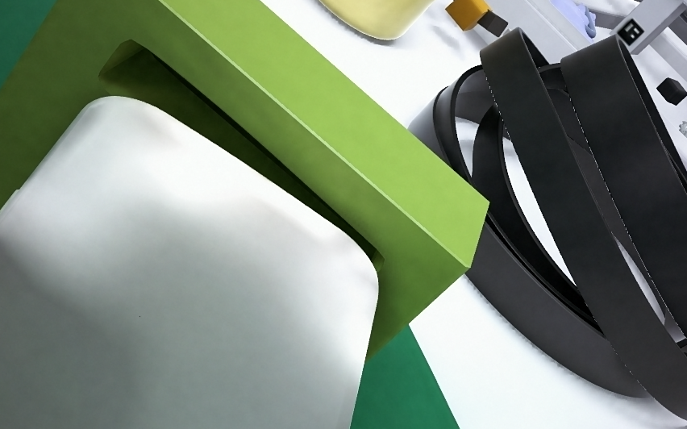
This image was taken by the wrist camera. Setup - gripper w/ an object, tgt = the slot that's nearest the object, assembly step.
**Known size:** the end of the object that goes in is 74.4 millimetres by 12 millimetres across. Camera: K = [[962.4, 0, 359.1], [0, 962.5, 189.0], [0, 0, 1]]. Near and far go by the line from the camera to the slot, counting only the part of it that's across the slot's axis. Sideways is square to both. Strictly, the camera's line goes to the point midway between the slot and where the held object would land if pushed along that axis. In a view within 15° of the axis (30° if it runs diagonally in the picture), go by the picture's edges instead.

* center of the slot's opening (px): (243, 169)
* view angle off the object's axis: 38 degrees
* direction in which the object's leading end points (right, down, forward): [0.15, -0.57, 0.80]
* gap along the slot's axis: 8.8 mm
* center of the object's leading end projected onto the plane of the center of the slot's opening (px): (256, 167)
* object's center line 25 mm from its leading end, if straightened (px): (199, 232)
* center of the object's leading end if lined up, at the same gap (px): (229, 184)

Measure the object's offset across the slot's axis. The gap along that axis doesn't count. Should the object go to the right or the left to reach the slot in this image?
The left

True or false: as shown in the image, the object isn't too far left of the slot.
True

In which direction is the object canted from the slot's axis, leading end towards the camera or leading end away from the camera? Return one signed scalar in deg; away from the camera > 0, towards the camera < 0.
-5

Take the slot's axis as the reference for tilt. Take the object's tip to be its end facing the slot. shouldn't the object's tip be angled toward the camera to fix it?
no

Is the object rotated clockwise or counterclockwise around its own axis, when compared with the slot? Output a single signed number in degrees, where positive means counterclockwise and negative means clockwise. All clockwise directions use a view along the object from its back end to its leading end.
2

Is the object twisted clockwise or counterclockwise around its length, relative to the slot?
counterclockwise

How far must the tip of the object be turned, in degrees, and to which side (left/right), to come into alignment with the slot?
11 degrees, right

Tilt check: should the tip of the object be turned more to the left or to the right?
right

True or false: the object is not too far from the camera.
True

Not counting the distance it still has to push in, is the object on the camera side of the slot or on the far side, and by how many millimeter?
On the camera side, 2.7 mm.
